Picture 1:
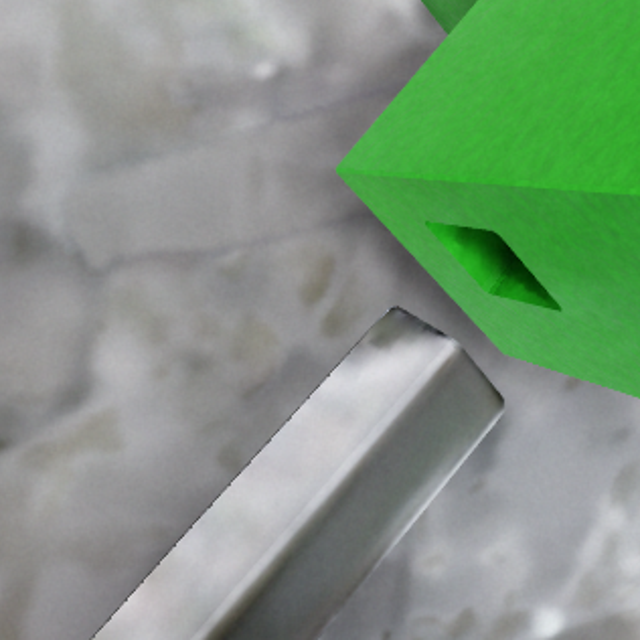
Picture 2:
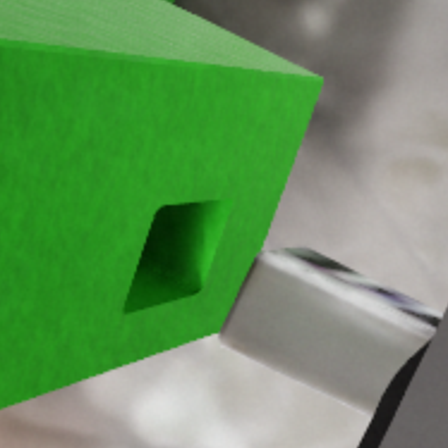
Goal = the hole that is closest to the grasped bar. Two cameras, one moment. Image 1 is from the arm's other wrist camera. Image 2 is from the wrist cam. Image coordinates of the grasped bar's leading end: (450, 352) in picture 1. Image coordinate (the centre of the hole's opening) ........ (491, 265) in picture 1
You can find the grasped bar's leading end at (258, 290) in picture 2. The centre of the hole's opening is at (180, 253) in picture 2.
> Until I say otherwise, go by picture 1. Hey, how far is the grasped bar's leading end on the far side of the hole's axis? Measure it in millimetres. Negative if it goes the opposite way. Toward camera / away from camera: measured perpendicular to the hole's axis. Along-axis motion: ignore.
-1
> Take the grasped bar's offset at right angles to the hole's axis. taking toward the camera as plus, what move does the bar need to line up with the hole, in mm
-1 mm
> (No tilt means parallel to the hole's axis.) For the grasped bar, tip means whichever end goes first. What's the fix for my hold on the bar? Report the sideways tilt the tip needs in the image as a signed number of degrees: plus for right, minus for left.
-5°
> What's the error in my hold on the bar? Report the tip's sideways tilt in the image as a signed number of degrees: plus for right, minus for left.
5°
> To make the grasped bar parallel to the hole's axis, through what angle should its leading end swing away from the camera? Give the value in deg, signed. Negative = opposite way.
4
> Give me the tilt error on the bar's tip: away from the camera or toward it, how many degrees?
Toward the camera, 4°
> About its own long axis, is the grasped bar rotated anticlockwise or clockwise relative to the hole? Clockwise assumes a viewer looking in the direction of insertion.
Clockwise
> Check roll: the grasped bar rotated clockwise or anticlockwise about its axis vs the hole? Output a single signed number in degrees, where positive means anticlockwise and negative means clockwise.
-8
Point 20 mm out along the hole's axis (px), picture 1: (407, 380)
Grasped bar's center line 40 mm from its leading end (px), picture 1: (235, 600)
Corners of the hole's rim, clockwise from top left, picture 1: (421, 220), (496, 231), (565, 312), (486, 293)
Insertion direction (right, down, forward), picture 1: [0.59, -0.72, 0.35]
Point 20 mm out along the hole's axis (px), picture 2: (304, 313)
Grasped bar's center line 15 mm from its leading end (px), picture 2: (356, 336)
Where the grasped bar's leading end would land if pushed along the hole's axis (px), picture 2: (171, 247)
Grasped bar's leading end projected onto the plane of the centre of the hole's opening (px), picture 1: (507, 273)
